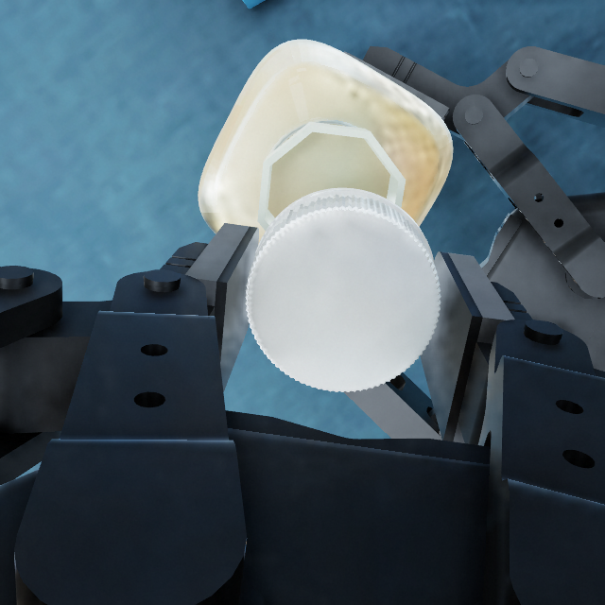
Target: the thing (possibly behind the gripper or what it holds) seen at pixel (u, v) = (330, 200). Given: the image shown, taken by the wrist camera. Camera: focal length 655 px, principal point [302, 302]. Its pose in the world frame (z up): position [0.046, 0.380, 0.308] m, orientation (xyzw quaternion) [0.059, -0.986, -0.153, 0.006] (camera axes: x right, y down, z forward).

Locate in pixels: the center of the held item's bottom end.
[342, 278]
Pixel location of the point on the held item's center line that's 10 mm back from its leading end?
[342, 292]
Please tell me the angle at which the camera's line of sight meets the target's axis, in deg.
9
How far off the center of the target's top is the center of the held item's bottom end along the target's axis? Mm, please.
Can't tell exactly when looking along the axis: about 2 to 16 mm. A side view would settle it.
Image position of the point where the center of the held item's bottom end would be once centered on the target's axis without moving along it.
[330, 204]
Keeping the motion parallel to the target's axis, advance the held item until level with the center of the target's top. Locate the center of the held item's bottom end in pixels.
[341, 272]
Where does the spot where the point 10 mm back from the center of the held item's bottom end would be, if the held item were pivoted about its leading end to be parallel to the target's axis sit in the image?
[345, 292]
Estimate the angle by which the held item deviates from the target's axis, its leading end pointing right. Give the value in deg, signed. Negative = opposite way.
3
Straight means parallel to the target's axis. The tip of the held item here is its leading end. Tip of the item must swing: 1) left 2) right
1
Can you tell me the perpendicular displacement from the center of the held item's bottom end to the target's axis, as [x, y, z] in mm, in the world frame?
[4.4, -14.6, 0.0]
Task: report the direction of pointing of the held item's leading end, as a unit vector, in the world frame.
[-0.06, -0.01, -1.00]
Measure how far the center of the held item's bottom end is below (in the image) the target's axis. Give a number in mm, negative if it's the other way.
15.0
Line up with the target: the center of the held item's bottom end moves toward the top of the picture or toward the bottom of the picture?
Up
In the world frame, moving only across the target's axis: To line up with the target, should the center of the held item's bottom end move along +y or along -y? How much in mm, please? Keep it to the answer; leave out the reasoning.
14.6 mm -y
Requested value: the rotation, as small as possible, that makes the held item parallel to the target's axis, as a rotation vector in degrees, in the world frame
[0, -3, 0]
